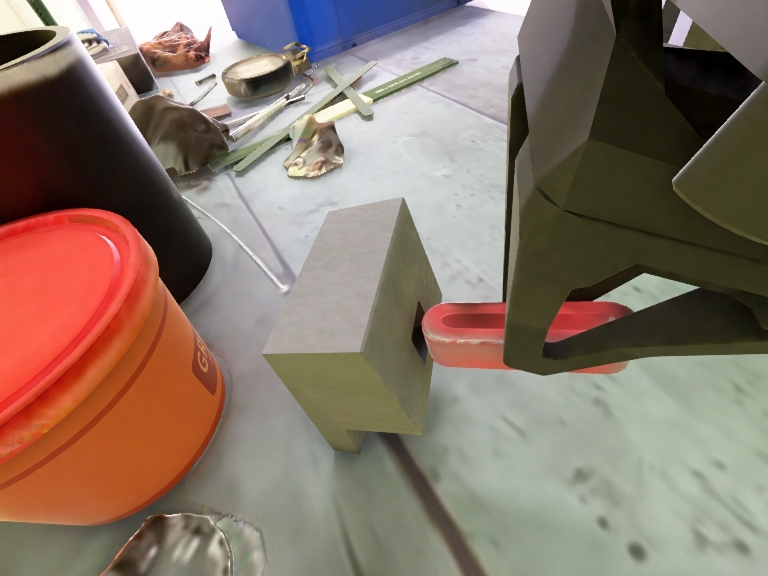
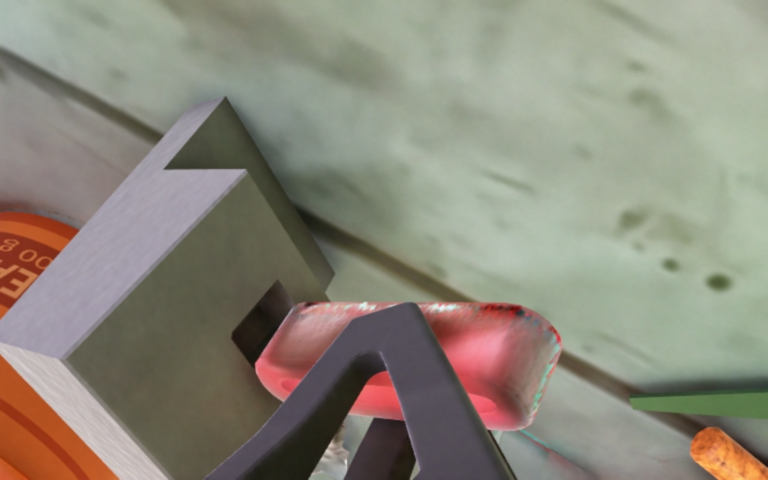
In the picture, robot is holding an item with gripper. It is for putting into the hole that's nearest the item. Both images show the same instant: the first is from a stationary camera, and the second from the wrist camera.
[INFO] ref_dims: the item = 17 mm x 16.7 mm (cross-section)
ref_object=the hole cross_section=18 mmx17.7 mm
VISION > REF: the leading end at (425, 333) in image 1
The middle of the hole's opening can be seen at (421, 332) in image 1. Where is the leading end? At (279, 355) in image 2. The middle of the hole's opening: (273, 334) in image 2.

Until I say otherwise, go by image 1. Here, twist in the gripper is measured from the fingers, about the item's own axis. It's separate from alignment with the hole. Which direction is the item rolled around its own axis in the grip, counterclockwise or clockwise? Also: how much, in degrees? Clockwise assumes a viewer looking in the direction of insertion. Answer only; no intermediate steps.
1.1° counterclockwise
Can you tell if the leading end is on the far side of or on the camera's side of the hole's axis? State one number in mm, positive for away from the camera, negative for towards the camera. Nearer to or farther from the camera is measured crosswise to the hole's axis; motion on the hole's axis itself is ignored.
-4.3
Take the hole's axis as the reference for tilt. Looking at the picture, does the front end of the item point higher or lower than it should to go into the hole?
higher
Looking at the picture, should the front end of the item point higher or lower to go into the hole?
lower
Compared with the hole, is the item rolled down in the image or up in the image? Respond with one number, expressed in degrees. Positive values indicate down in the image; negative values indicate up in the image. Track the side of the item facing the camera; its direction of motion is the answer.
+1.2
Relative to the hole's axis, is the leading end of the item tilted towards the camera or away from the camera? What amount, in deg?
6.2° towards
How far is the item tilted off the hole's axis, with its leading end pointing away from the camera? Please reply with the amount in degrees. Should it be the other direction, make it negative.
-6.2
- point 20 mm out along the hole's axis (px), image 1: (475, 330)
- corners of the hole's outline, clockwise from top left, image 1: (418, 299), (431, 326), (425, 366), (410, 340)
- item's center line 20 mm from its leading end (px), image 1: (482, 334)
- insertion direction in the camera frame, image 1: [-0.91, 0.08, 0.40]
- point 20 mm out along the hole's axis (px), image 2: (336, 346)
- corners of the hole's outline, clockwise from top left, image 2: (277, 278), (314, 334), (270, 390), (228, 335)
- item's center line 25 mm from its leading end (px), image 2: (366, 360)
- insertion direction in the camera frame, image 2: [-0.74, -0.05, 0.67]
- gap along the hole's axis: 2.7 mm
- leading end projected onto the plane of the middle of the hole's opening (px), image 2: (271, 354)
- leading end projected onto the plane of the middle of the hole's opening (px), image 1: (418, 334)
